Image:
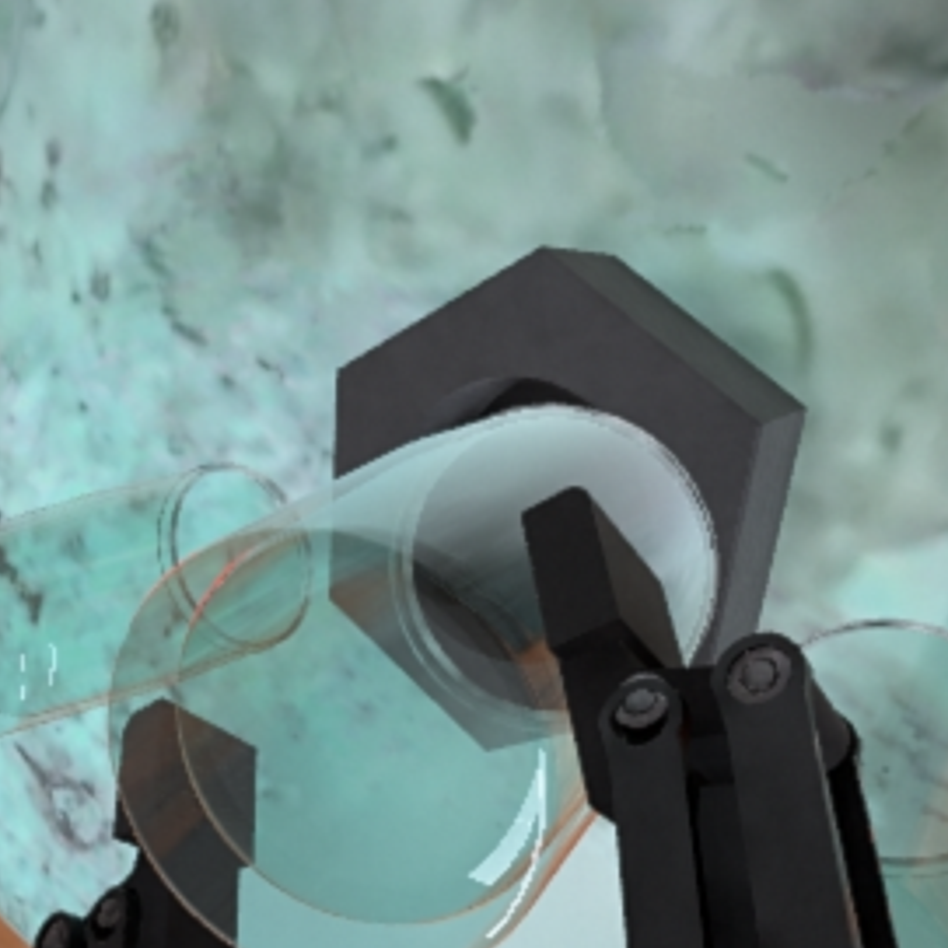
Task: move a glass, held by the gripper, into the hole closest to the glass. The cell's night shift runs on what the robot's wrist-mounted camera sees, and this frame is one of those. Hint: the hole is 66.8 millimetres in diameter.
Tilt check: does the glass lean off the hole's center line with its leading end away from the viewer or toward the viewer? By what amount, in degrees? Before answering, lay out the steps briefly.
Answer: If it were straight, the glass would be seen about 27° from end-on
It's seen about 17° from end-on
Its rear end leans 27 - 17 = 10° toward the viewer, so its leading end points away from the viewer
=> 10° away
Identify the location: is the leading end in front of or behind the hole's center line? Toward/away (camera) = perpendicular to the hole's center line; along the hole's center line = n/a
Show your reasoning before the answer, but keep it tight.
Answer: Leading end at (551, 570), hole at (509, 526)
Gap along the axis ≈ 24.8 mm
Pushed straight in, it lands at (597, 547)
Its miss has a component of 72.7 px toward the viewer
Scale that way ≈ 4.02 px/mm
Offset = 72.7 / 4.02 = 18.1 mm
=> In front
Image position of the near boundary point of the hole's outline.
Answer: (637, 466)
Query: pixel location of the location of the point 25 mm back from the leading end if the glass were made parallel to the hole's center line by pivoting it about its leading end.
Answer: (495, 599)
